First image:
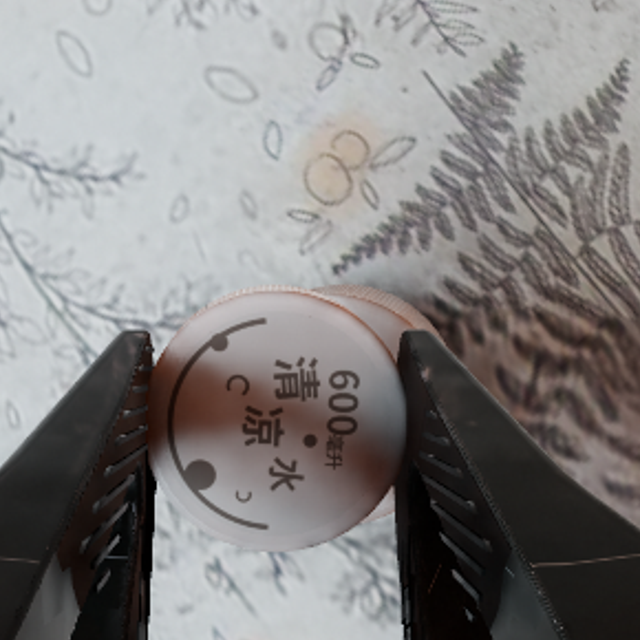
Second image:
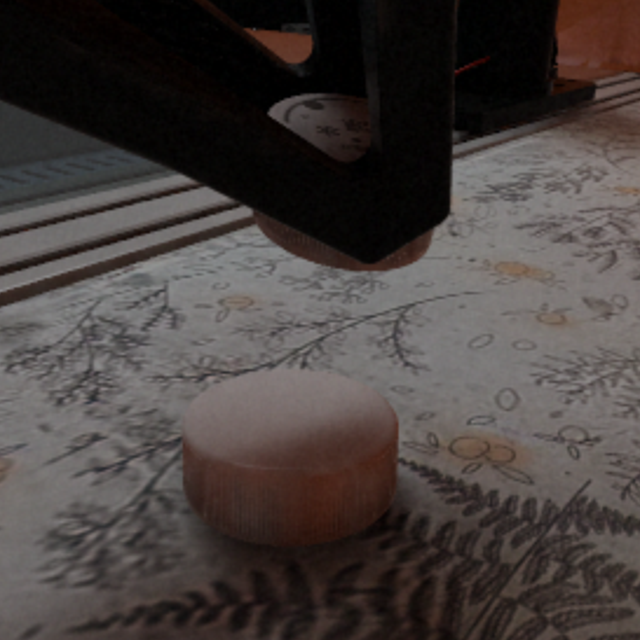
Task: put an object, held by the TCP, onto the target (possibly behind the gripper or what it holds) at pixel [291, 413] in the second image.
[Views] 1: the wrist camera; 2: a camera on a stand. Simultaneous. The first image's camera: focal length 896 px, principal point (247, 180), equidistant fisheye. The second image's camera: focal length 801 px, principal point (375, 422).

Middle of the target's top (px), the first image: (330, 415)
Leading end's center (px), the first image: (274, 405)
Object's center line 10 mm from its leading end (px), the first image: (275, 418)
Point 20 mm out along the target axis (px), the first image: (305, 447)
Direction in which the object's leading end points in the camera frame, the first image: [0.01, 0.11, 0.99]
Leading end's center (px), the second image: (342, 221)
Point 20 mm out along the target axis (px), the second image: (291, 308)
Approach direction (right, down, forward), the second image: [-0.05, 0.86, 0.50]
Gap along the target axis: 33.9 mm
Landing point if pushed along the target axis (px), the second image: (337, 405)
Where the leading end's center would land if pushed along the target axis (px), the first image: (324, 360)

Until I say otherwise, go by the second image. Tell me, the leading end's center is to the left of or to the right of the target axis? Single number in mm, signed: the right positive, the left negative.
8.2

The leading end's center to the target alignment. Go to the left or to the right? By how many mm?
8.2 mm left

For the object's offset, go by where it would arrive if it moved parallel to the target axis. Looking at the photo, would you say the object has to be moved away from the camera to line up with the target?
No

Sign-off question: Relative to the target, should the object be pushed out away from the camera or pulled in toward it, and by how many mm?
In toward the camera, 3.2 mm

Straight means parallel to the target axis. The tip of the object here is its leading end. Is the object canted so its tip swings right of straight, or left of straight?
Left

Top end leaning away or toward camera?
toward

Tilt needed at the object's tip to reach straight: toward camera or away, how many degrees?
Toward, 13°
